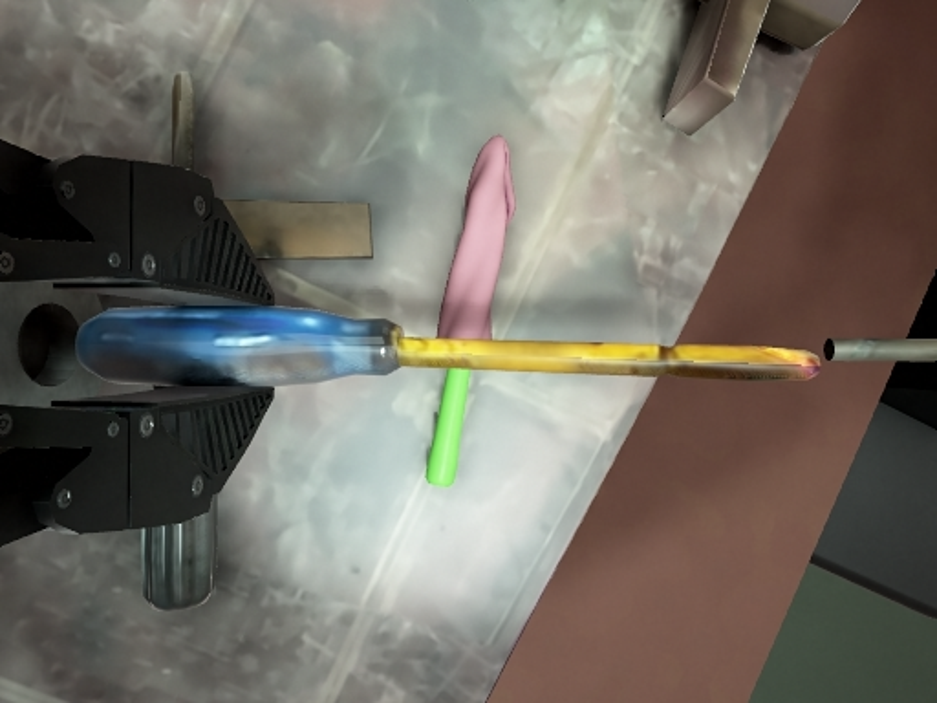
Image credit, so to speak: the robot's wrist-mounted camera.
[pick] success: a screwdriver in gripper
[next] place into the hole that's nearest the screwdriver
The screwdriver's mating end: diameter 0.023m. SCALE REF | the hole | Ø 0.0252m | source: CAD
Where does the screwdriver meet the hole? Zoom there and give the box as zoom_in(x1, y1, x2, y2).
zoom_in(0, 100, 420, 520)
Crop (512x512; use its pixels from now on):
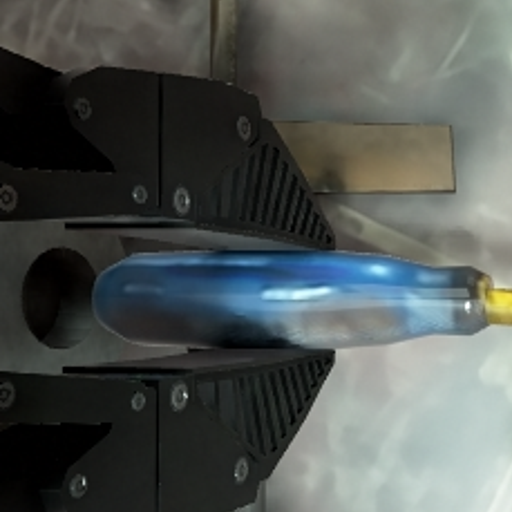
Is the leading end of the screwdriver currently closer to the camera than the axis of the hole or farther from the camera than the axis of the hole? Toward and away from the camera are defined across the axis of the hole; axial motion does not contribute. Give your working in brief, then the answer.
Leading end at (108, 298), hole at (63, 298)
Gap along the axis ≈ 8.8 mm
Pushed straight in, it lands at (76, 298)
Its miss has a component of 13.1 px farther from the camera
Scale that way ≈ 3.03 px/mm
Offset = 13.1 / 3.03 = 4.3 mm
Final answer: farther
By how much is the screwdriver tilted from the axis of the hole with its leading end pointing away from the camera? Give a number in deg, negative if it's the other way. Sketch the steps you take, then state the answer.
If it were straight, the screwdriver would be seen about 52° from end-on
It's seen about 55° from end-on
Its rear end leans 55 - 52 = 3° farther from the camera, so its leading end points closer to the camera
Final answer: -3
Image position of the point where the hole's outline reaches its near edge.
(21, 297)
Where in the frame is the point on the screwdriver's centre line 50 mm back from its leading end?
(300, 301)
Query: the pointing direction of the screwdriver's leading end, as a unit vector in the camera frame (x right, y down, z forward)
[-1.00, -0.02, 0.08]
